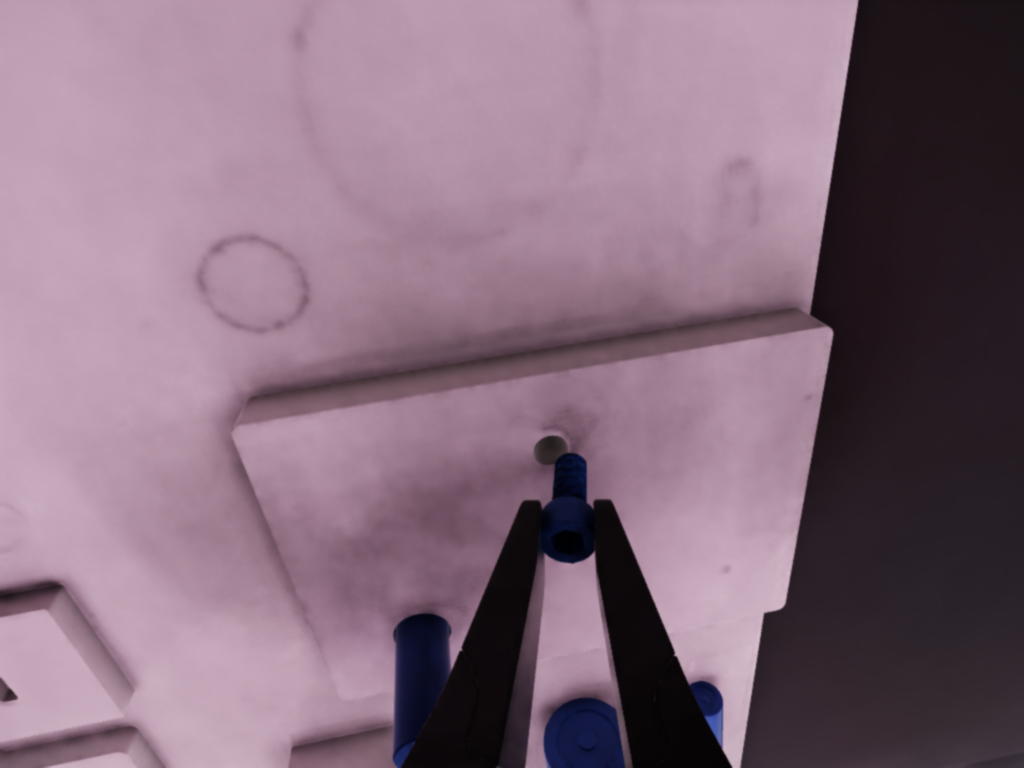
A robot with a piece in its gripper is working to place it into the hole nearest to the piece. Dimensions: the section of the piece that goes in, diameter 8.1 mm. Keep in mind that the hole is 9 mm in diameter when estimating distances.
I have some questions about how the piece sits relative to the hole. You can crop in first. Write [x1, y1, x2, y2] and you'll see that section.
[510, 400, 680, 570]
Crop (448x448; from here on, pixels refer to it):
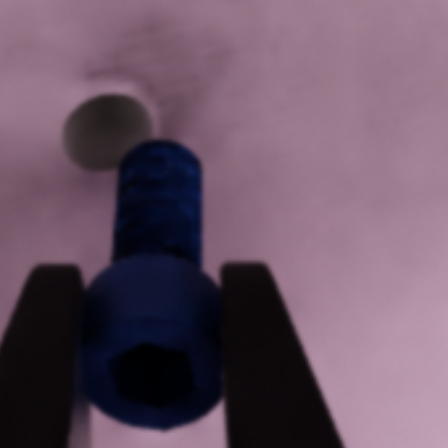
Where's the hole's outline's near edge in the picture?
(93, 98)
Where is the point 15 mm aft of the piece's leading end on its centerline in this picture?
(156, 271)
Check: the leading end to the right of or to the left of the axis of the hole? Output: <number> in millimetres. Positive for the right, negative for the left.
3
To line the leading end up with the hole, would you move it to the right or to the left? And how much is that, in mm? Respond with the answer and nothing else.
left, 3 mm
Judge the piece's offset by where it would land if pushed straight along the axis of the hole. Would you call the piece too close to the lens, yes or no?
No
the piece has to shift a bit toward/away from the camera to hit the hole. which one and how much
toward, 4 mm
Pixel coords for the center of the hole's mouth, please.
(107, 133)
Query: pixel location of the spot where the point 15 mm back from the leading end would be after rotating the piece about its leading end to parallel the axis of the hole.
(200, 268)
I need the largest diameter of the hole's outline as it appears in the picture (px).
91 px
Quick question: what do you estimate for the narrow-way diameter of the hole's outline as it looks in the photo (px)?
73 px
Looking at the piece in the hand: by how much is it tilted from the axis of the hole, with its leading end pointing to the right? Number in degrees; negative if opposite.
15
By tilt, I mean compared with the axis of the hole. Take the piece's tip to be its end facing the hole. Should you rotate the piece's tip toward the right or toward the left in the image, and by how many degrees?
Toward the left, 15°
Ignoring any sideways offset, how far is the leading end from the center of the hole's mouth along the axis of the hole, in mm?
4 mm
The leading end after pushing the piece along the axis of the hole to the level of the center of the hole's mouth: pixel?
(151, 149)
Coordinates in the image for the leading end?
(160, 170)
